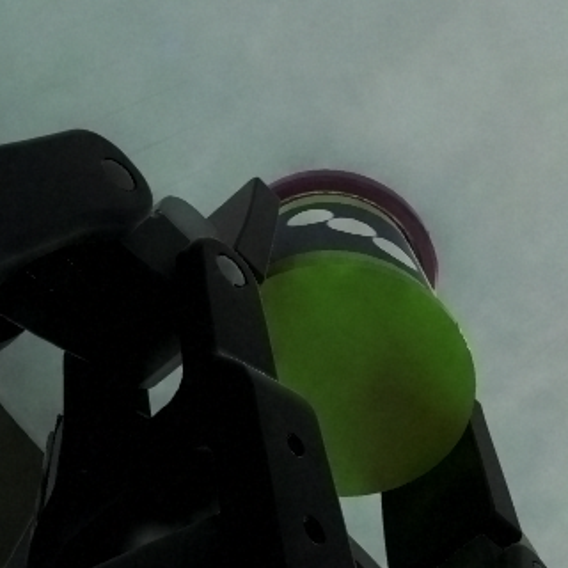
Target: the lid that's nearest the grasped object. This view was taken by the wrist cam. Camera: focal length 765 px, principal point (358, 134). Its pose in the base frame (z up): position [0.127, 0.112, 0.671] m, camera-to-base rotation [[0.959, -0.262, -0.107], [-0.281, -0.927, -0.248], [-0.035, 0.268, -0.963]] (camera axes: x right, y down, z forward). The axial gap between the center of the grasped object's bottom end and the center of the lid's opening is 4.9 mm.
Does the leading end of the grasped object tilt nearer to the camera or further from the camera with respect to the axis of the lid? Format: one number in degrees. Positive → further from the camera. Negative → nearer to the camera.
0.5
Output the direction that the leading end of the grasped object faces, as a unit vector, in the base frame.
[-0.06, 0.02, -1.00]
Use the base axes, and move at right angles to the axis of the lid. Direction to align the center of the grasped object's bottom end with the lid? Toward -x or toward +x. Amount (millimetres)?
1.6 mm -x
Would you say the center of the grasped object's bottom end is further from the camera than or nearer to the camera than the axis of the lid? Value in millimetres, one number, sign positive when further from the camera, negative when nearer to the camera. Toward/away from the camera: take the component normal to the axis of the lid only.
-4.5
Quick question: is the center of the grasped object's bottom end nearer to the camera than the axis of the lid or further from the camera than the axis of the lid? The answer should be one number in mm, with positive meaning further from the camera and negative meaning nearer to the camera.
-4.5
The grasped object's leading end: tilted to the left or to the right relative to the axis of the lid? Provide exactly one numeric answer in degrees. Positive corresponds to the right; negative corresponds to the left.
-3.2
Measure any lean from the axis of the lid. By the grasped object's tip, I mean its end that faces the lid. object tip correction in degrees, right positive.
3.2
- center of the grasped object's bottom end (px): (331, 266)
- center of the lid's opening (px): (331, 274)
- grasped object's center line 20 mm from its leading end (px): (330, 308)
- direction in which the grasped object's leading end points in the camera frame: [-0.02, -0.27, 0.96]
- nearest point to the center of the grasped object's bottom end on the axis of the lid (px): (329, 284)
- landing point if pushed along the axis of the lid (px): (332, 257)
